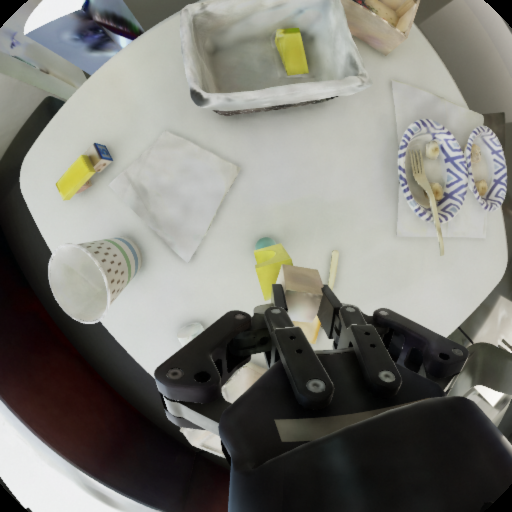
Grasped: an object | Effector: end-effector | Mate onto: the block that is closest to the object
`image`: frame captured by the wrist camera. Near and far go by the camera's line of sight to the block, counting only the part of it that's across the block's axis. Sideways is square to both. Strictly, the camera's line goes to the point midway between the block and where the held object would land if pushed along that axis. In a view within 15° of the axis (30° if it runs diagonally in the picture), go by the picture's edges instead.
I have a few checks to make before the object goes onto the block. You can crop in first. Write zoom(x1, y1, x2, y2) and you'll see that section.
zoom(230, 220, 340, 330)
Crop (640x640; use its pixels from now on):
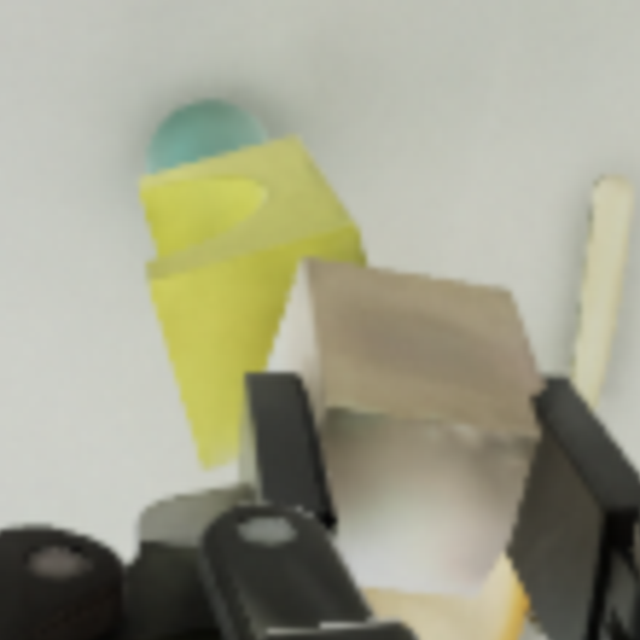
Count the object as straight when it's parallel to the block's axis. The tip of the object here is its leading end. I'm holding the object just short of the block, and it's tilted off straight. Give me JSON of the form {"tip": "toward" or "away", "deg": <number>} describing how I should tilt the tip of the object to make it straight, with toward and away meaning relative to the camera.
{"tip": "away", "deg": 17}
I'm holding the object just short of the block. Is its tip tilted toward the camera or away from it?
Toward the camera.
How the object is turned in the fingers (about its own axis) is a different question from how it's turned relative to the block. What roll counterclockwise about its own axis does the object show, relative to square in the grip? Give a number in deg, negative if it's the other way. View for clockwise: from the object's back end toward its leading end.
-10
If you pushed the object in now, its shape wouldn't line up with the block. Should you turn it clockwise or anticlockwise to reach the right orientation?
Turn it anticlockwise.
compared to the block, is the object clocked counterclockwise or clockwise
clockwise
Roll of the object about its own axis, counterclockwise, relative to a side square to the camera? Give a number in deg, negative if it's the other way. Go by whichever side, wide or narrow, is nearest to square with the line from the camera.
-26
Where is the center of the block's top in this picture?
(279, 352)
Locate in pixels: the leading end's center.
(377, 356)
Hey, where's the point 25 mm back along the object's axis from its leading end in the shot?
(405, 491)
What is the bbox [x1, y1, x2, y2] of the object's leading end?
[247, 253, 513, 446]
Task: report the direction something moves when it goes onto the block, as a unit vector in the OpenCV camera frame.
[-0.03, -0.25, 0.97]
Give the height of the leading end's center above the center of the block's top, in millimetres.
8.1 mm
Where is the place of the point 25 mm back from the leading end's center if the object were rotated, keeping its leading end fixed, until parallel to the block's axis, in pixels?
(417, 433)
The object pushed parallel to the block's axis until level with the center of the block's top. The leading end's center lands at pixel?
(366, 335)
